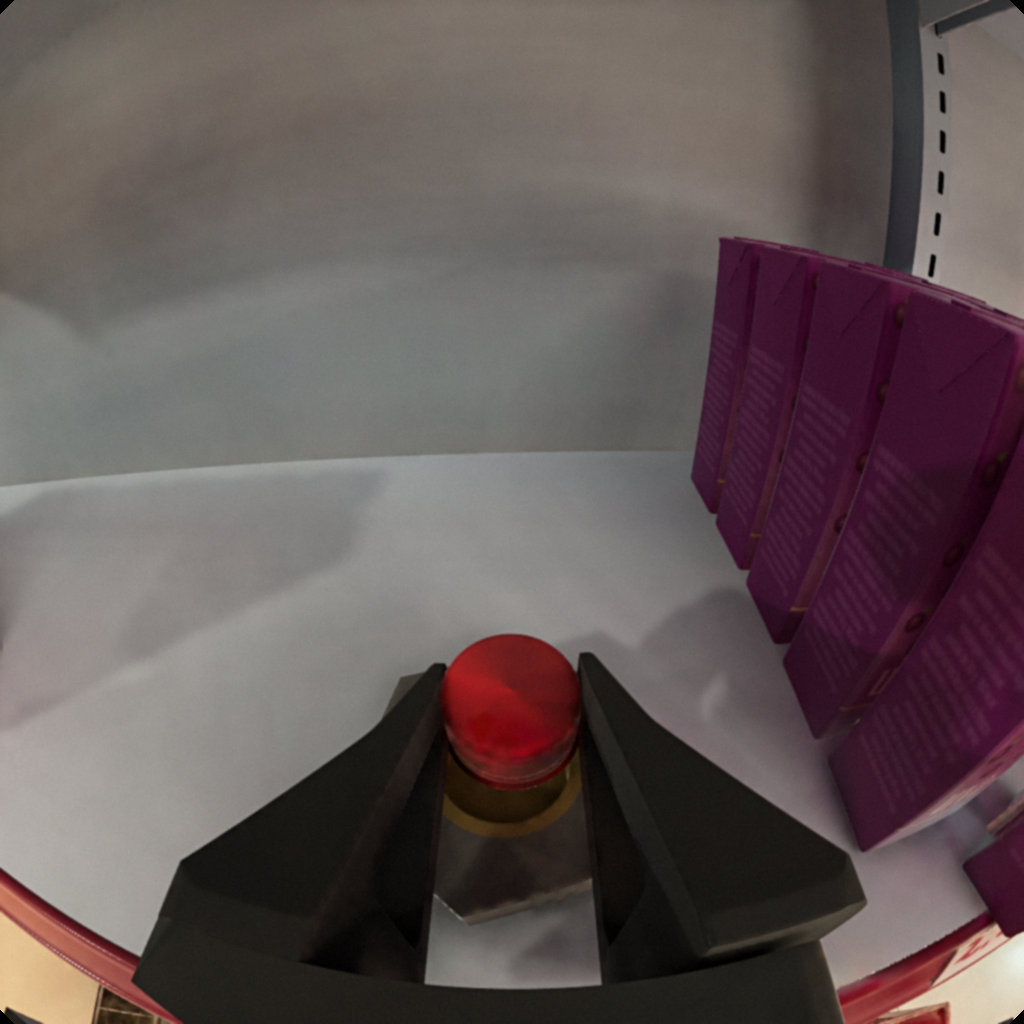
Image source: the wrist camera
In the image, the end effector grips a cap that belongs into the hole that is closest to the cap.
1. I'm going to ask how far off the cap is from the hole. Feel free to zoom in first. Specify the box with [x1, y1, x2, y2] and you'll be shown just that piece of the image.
[380, 680, 640, 940]
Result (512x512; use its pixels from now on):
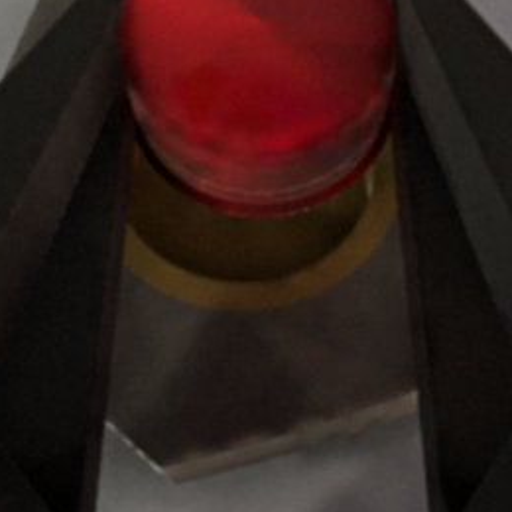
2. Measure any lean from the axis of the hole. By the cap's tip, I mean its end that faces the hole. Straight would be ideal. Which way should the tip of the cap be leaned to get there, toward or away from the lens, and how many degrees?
Toward the lens, 8.8°
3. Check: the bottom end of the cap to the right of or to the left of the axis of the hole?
Right
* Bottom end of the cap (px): (261, 92)
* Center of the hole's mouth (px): (243, 164)
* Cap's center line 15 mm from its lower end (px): (259, 43)
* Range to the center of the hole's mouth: 14.0 cm
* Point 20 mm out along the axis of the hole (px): (236, 94)
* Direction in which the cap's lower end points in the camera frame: [0.02, 0.73, 0.69]
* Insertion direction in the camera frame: [0.03, 0.82, 0.57]
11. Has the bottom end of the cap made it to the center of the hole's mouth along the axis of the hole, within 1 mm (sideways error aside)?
No
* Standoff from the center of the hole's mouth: 20.0 mm
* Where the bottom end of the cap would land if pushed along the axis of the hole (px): (265, 163)
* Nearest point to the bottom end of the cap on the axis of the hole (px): (236, 93)
